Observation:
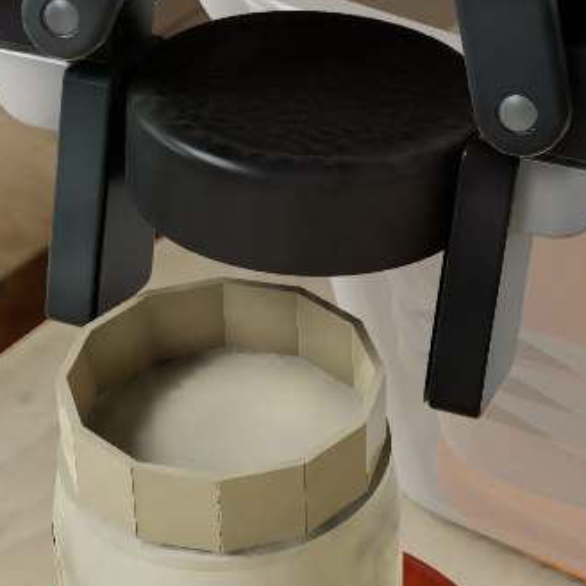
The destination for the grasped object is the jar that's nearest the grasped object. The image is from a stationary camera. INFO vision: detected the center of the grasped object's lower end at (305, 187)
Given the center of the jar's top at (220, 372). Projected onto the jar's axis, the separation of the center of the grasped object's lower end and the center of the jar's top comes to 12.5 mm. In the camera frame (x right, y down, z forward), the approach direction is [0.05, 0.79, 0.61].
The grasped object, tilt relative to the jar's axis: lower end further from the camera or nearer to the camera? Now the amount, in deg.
Nearer, 5°
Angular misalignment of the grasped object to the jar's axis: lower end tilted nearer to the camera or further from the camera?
Nearer
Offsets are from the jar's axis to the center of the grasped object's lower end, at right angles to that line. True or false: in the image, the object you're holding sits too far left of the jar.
False
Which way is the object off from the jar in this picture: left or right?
right
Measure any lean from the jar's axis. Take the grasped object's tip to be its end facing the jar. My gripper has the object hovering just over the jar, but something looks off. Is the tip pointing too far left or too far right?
Too far left.
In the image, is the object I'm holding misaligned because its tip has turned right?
No
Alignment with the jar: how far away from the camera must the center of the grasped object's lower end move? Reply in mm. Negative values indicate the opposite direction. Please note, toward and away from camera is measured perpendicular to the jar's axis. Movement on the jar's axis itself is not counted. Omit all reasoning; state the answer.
-23.7
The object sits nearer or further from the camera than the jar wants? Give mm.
Further, 23.7 mm.
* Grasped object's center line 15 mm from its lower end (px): (312, 87)
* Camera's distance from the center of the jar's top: 33.3 cm
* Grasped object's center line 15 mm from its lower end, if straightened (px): (302, 92)
